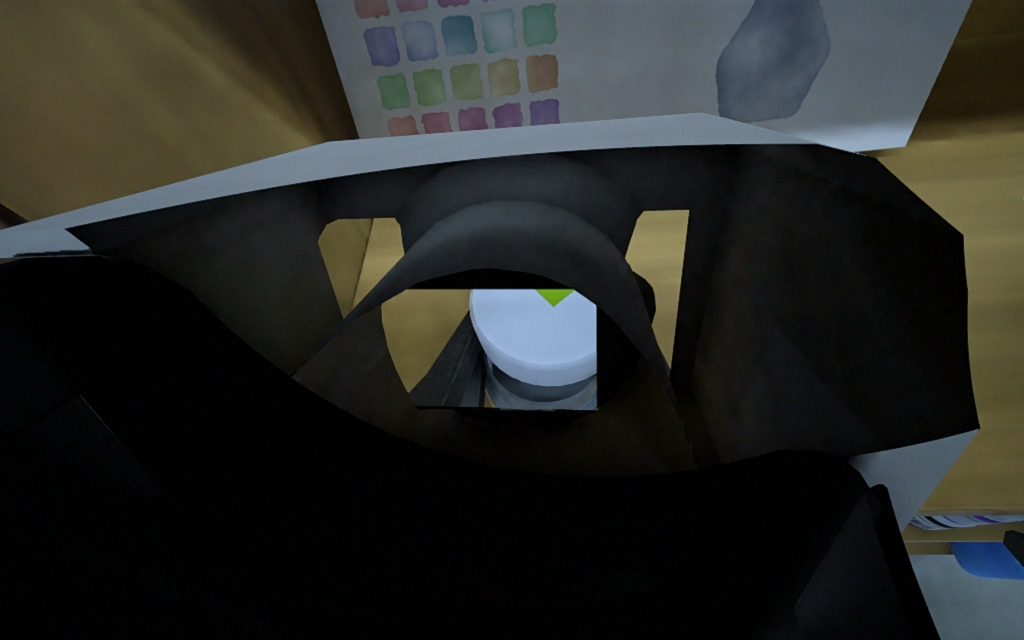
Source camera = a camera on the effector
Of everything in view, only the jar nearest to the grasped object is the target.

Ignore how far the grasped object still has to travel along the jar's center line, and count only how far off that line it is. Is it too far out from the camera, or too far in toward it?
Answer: Too far out from the camera, 5 mm.

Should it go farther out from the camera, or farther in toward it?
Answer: Farther in toward the camera, 5 mm.

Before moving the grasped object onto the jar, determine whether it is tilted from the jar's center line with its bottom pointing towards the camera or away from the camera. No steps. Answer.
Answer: away

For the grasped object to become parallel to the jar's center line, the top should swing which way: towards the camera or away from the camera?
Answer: away

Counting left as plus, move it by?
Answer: 3 mm

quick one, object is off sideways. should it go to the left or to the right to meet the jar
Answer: to the left

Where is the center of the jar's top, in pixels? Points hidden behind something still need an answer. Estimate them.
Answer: (544, 345)

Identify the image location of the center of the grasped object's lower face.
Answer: (550, 316)

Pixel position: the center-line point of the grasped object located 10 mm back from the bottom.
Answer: (549, 299)

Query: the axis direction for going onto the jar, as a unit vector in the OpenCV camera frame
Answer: [0.12, 0.50, 0.86]

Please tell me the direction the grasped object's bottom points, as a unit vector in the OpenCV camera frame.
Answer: [0.12, 0.48, 0.87]

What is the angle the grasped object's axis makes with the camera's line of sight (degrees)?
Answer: 29 deg

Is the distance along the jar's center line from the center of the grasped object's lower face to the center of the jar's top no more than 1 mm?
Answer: no

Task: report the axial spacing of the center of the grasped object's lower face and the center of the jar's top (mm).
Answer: 11 mm

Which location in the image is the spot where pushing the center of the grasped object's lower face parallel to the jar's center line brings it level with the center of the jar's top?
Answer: (551, 332)

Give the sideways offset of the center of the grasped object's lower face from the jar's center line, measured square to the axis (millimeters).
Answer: 5 mm
